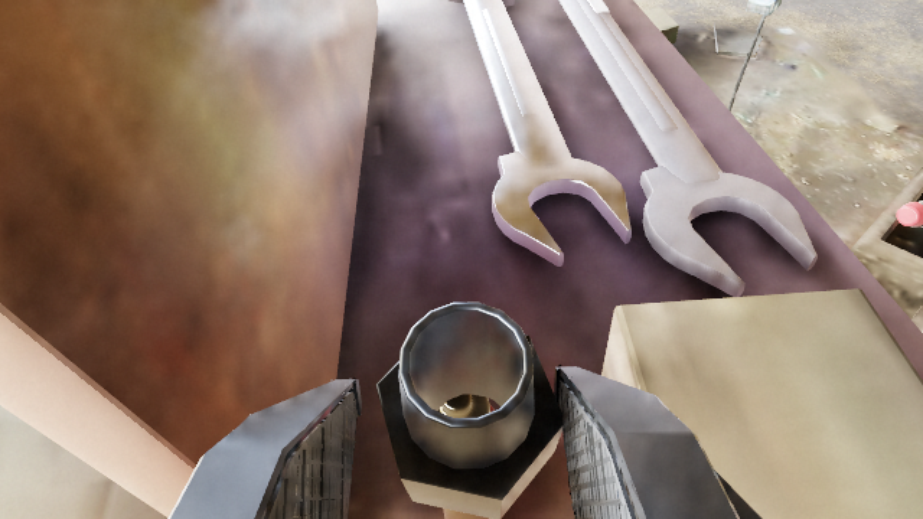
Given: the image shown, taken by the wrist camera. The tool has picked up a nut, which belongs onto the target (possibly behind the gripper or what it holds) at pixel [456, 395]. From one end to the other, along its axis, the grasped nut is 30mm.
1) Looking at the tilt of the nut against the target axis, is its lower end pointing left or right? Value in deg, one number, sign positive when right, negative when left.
0
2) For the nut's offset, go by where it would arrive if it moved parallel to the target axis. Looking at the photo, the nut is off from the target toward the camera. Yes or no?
Yes
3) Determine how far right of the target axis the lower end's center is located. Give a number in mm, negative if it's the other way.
1.7
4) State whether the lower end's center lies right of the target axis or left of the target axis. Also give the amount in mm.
Right, 1.7 mm
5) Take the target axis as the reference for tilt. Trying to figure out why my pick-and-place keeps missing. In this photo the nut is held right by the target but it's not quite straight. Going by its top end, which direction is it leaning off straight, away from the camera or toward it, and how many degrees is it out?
Toward the camera, 13°
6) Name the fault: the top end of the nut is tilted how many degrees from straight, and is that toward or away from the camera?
13 degrees toward the camera
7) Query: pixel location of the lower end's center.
(471, 436)
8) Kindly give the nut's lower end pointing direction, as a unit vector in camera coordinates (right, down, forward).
[0.03, 0.52, 0.85]
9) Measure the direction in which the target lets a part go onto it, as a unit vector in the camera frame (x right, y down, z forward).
[0.05, 0.69, 0.72]
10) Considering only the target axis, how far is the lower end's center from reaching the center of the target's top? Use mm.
2.9 mm
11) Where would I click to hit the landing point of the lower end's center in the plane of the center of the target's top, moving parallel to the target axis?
(471, 445)
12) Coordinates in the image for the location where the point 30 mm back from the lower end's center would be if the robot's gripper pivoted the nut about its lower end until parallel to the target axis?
(460, 309)
